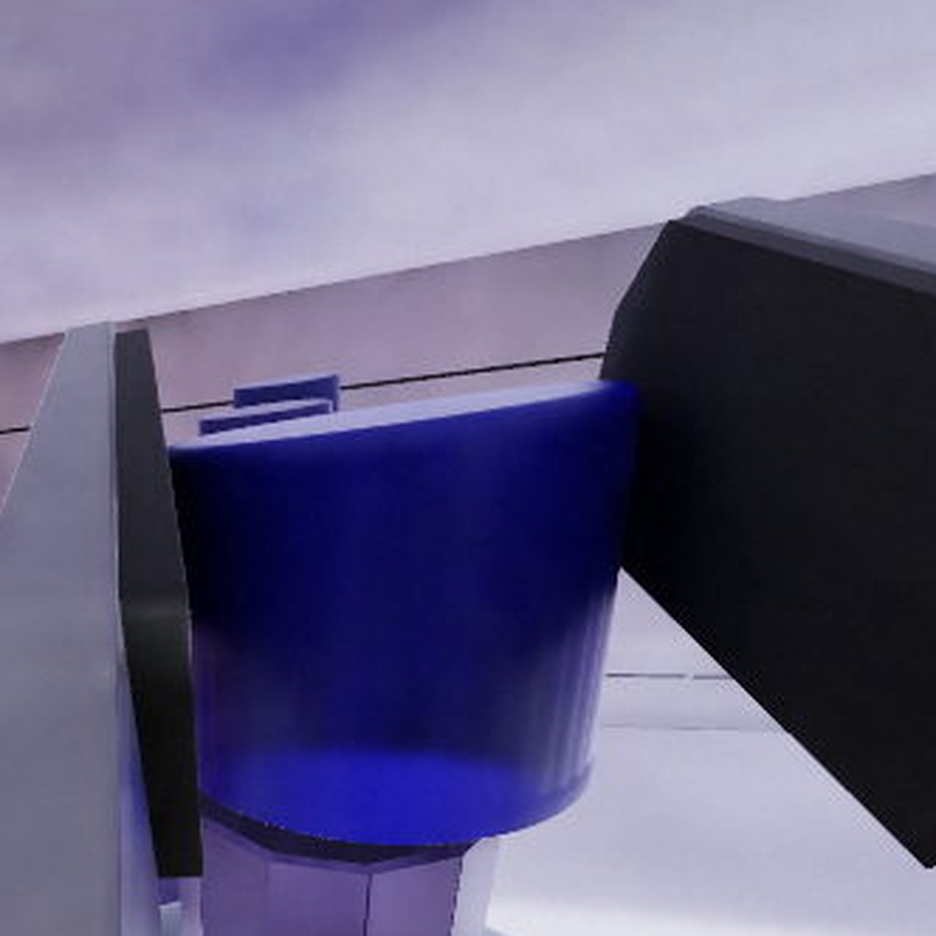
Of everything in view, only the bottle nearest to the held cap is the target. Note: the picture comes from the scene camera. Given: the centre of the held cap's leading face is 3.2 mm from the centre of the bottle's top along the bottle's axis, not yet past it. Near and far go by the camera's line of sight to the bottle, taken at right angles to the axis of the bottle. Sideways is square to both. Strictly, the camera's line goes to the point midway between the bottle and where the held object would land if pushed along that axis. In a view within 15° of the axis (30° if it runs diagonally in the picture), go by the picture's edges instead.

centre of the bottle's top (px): [323, 771]
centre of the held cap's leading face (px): [360, 740]
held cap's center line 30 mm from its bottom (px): [366, 450]
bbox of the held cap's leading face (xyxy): [176, 675, 592, 846]
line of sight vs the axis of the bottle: 57 degrees
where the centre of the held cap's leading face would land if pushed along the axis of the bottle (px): [358, 765]
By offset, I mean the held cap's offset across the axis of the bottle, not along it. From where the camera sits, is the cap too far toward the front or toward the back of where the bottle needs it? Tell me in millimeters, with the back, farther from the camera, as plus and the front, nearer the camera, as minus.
+2 mm
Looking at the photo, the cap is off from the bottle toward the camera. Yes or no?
No
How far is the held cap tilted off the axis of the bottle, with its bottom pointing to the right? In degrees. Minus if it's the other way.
2
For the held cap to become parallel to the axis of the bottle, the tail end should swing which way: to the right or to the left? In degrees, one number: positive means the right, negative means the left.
2
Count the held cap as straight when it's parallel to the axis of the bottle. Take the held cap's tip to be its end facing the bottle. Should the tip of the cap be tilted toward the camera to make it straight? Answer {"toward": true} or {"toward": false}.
{"toward": false}
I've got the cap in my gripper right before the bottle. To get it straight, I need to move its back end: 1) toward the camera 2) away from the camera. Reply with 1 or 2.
1
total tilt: 5 degrees
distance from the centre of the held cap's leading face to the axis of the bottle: 4 mm
